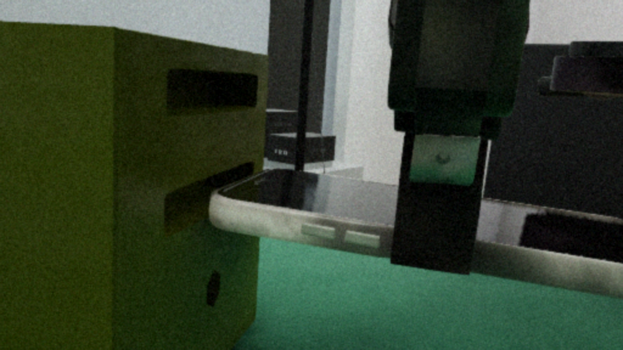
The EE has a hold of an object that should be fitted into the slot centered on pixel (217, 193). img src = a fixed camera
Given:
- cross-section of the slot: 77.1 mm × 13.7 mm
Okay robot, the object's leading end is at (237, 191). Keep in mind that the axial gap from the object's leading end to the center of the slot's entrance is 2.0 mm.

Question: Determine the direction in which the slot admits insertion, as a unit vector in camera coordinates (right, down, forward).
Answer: [-0.97, -0.10, 0.21]
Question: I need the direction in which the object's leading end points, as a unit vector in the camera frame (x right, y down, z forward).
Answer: [-0.97, -0.15, 0.20]
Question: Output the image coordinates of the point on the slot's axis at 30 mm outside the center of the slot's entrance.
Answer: (302, 202)
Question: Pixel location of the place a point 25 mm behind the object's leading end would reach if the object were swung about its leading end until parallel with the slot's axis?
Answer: (304, 198)
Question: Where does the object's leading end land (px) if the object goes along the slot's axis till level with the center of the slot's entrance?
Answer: (232, 190)
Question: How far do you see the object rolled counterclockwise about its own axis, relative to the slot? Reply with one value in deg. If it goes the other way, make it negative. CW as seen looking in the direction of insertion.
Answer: 0
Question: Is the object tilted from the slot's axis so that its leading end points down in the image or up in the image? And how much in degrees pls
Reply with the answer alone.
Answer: 3 degrees up
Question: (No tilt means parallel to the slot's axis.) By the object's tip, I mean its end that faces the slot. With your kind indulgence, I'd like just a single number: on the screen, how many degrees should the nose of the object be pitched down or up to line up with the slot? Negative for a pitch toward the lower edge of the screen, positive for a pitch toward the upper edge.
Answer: -3°
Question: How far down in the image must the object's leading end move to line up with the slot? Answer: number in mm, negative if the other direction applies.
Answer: 1.4
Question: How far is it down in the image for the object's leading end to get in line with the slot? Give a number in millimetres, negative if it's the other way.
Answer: 1.4
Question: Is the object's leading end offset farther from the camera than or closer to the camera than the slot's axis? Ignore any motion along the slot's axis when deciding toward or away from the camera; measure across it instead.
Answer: farther
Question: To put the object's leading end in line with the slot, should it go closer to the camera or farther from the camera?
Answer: closer
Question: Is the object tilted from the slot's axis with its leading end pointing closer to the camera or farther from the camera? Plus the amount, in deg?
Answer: 0 degrees
